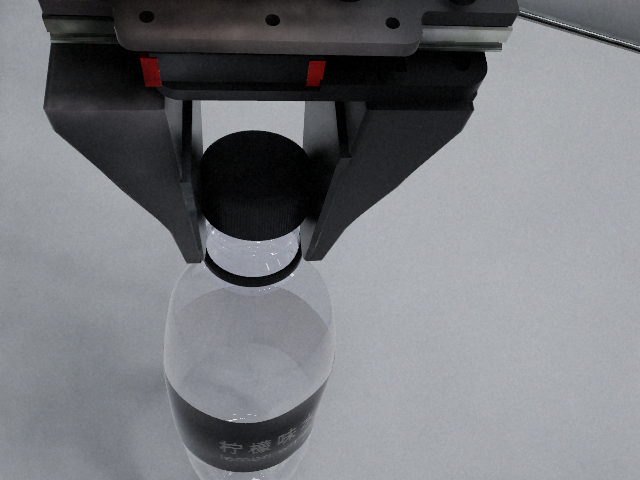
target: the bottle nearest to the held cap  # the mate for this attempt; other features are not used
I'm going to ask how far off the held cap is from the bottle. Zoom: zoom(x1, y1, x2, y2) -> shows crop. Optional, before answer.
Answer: zoom(200, 120, 370, 290)
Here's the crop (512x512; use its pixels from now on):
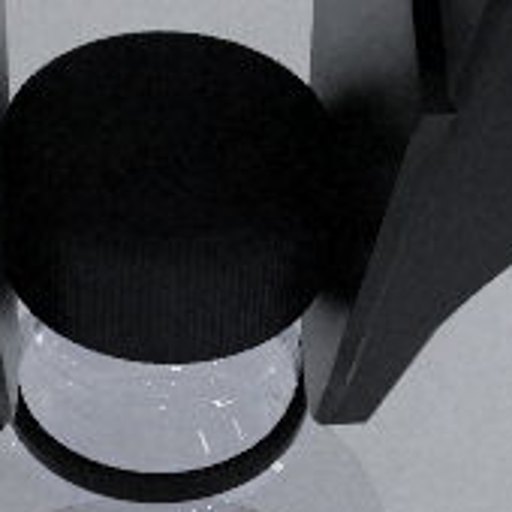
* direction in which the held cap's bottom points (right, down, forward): [-0.09, 0.67, 0.73]
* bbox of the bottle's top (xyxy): [29, 184, 291, 369]
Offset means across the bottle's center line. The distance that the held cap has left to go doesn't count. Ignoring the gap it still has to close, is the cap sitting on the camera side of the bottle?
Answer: Yes
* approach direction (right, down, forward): [-0.09, 0.67, 0.73]
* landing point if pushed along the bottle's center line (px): (165, 287)
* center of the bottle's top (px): (161, 273)
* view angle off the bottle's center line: 45 deg
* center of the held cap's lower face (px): (166, 245)
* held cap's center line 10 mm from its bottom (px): (169, 165)
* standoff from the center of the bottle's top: 5.4 mm
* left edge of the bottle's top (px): (28, 268)
